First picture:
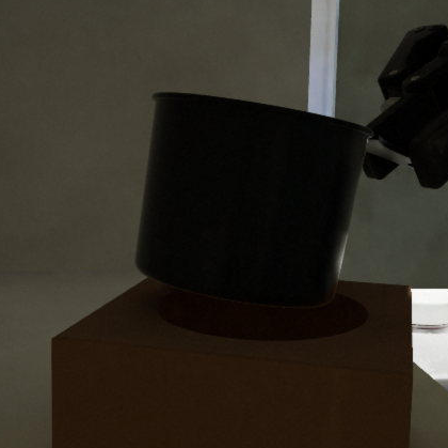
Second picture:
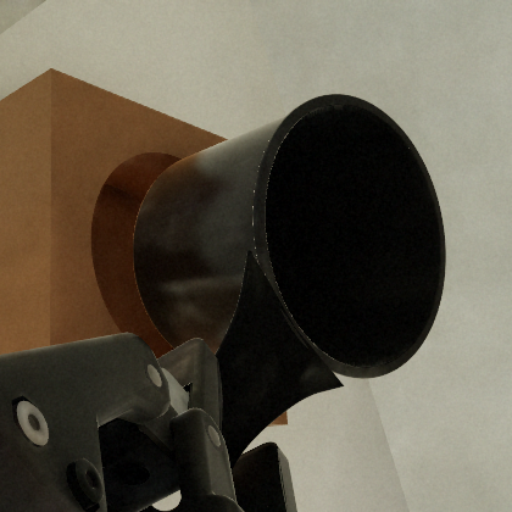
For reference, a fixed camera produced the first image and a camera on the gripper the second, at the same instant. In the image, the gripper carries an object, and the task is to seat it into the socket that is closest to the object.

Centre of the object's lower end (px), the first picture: (233, 285)
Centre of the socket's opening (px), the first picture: (261, 307)
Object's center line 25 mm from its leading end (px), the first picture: (245, 214)
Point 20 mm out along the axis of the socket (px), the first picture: (263, 250)
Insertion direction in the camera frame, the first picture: [-0.02, 0.99, 0.12]
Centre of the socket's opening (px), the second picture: (178, 261)
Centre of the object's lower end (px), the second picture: (215, 261)
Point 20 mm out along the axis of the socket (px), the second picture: (223, 247)
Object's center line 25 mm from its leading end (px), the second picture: (268, 251)
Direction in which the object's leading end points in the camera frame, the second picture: [-0.59, 0.09, 0.80]
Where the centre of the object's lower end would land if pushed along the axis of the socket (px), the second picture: (200, 266)
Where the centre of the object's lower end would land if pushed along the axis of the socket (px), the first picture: (232, 304)
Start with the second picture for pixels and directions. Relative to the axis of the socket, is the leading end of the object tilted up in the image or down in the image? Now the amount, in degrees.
Up, 4°
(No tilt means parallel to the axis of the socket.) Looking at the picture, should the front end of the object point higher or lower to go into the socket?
lower
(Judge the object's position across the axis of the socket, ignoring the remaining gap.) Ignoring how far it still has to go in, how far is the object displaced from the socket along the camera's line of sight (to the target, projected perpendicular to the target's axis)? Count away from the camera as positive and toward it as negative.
+9.7 mm
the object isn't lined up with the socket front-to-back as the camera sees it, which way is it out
back, away from the camera
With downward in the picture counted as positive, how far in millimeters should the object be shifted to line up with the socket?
-3.7 mm
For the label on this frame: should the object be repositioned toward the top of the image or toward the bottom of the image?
Top
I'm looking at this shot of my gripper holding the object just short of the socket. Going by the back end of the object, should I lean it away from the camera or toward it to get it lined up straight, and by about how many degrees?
Away from the camera, 9°
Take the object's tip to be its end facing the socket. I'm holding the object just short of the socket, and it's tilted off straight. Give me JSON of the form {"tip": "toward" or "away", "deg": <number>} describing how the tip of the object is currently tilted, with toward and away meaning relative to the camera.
{"tip": "away", "deg": 9}
